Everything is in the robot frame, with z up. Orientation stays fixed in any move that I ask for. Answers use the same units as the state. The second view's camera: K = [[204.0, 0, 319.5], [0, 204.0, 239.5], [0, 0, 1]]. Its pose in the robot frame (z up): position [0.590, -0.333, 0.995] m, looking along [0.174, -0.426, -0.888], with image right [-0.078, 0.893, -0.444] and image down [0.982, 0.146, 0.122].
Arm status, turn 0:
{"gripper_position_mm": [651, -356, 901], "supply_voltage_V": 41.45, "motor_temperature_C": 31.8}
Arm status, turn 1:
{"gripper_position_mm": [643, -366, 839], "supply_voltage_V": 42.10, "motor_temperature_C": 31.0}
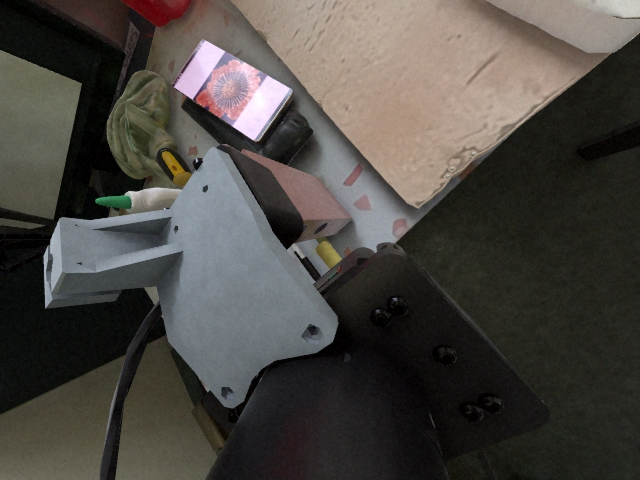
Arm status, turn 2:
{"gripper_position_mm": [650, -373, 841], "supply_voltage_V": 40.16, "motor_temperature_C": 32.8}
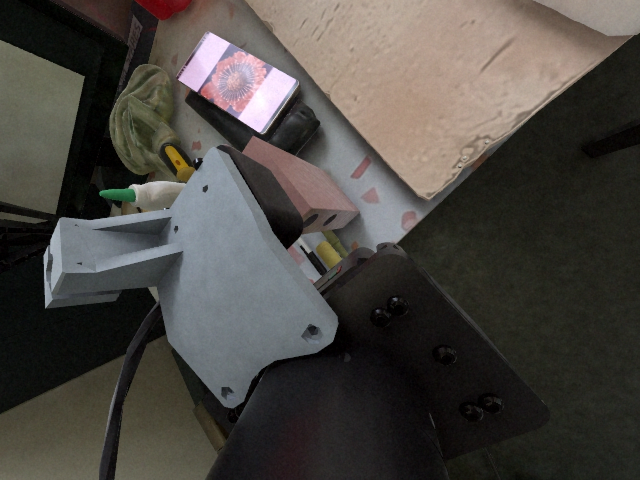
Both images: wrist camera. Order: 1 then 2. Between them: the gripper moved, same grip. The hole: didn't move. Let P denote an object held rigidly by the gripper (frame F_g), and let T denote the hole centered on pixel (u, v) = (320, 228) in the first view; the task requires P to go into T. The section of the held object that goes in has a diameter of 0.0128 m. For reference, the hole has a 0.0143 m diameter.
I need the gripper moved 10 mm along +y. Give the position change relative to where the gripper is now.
[0, 10, 0]
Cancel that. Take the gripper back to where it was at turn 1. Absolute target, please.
[643, -366, 839]
